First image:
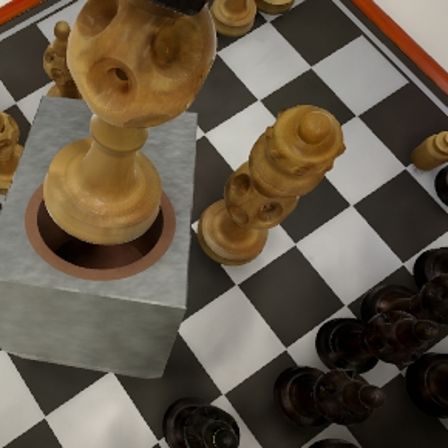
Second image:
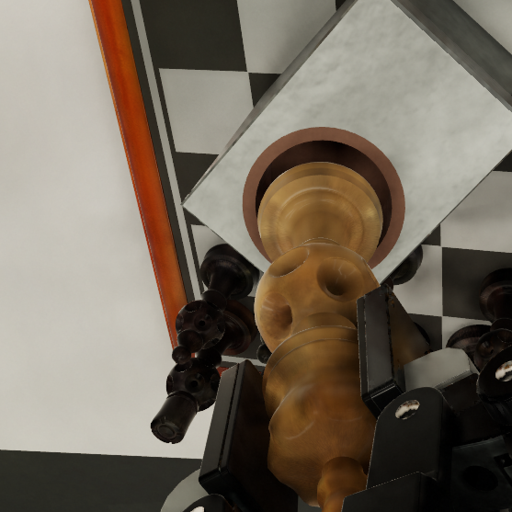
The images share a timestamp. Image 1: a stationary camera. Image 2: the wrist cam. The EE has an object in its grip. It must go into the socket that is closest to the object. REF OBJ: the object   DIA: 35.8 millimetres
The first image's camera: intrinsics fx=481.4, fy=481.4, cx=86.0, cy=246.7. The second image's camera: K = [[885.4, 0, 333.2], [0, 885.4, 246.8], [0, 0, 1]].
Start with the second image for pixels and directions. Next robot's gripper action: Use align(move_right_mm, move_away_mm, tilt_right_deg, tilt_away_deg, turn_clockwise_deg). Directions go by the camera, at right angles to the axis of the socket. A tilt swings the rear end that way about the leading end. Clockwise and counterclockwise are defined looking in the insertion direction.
align(0.1, -0.2, -6, -6, 0)
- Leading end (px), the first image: [101, 197]
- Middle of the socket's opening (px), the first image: [100, 216]
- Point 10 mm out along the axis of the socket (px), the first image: [101, 195]
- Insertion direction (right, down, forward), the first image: [-0.01, 0.58, 0.81]
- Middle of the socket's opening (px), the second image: [323, 207]
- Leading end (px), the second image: [320, 217]
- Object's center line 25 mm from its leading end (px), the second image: [320, 257]
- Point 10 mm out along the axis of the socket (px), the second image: [320, 217]
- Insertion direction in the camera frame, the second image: [0.06, -0.33, 0.94]
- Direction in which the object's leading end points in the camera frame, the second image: [-0.01, -0.45, 0.89]
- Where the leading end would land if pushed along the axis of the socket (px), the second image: [322, 208]
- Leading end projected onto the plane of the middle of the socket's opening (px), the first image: [100, 217]
